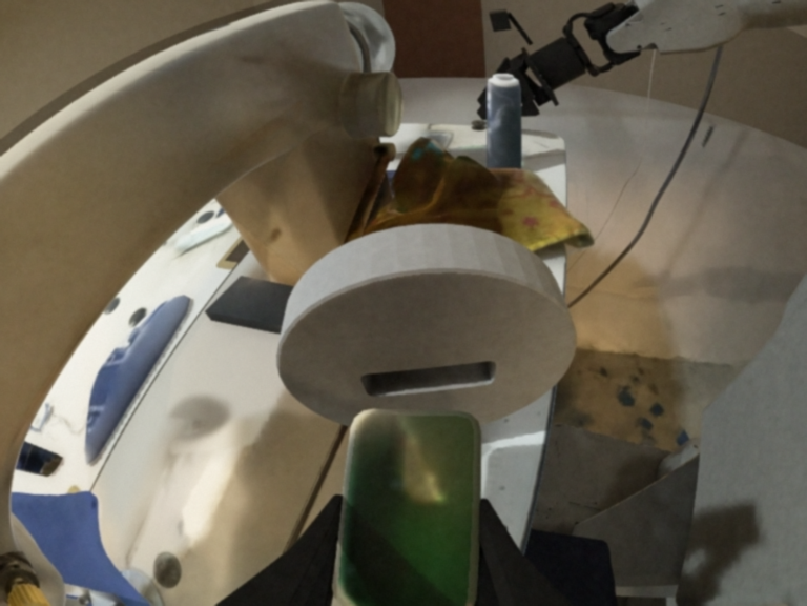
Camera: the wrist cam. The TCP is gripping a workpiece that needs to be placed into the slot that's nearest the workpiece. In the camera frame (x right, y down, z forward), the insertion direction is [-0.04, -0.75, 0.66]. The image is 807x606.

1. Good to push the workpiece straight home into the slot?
No. Tilt the workpiece's tail end 7.0 degrees right and 7.0 degrees closer to the camera, pivoting on its leading end. Move the workpiece 5.5 mm right and 4.3 mm closer to the camera. Then slide it straight in.
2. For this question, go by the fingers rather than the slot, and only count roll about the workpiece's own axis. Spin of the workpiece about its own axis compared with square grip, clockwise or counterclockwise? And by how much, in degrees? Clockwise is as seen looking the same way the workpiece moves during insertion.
7.4 degrees counterclockwise
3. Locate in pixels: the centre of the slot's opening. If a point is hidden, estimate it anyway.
(429,380)
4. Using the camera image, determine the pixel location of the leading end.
(417,413)
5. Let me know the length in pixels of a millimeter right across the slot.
2.6
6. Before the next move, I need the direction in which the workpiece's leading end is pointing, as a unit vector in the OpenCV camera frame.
[0.07, -0.83, 0.56]
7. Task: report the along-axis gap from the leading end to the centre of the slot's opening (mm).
11.7
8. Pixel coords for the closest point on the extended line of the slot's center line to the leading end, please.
(431,407)
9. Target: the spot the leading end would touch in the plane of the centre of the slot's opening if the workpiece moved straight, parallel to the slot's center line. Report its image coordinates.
(415,386)
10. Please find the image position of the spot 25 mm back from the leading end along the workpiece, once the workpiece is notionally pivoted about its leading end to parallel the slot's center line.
(421,477)
